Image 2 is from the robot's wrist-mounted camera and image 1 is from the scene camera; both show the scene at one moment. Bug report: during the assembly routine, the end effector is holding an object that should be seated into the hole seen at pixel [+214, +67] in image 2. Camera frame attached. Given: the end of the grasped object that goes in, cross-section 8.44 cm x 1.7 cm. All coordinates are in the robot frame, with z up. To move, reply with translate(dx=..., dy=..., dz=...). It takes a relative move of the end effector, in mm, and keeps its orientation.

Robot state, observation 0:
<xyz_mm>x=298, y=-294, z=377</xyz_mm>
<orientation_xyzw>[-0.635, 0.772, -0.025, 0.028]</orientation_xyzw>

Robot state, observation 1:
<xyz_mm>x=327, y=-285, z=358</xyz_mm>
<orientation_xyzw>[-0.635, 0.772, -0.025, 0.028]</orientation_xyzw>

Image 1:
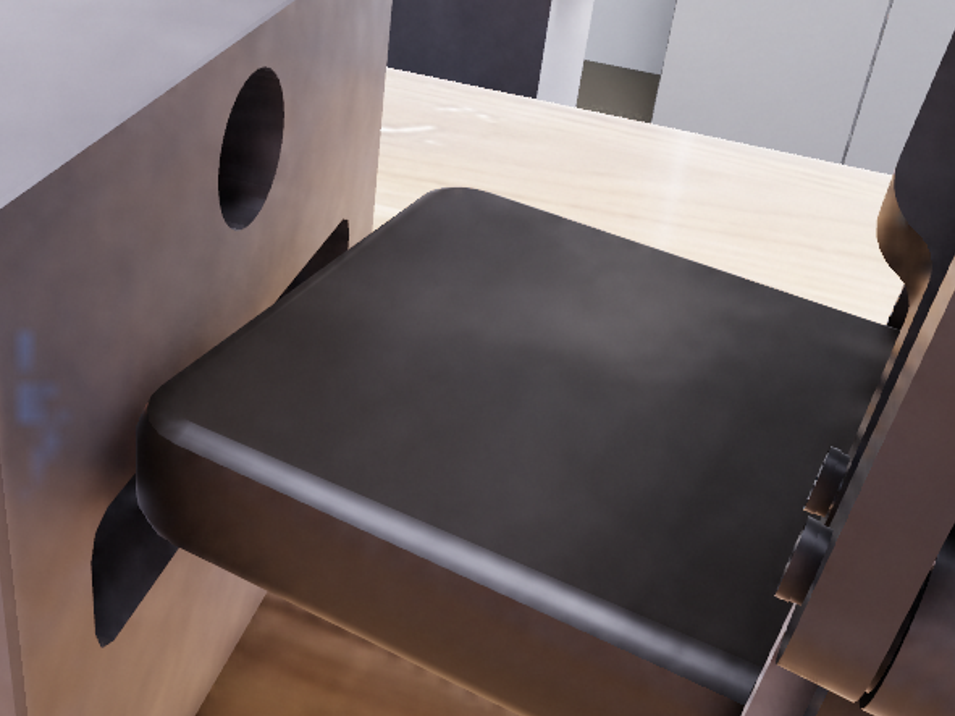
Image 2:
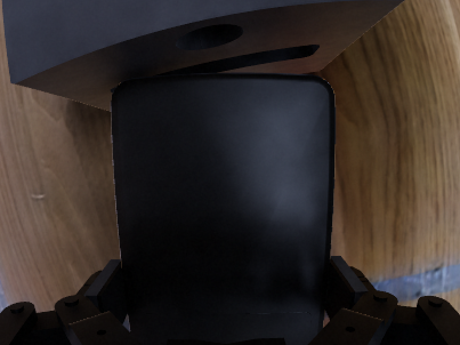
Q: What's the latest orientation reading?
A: [-0.635, 0.772, -0.025, 0.028]
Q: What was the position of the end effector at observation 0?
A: x=298, y=-294, z=377
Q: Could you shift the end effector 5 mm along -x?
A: translate(dx=-5, dy=0, dz=0)
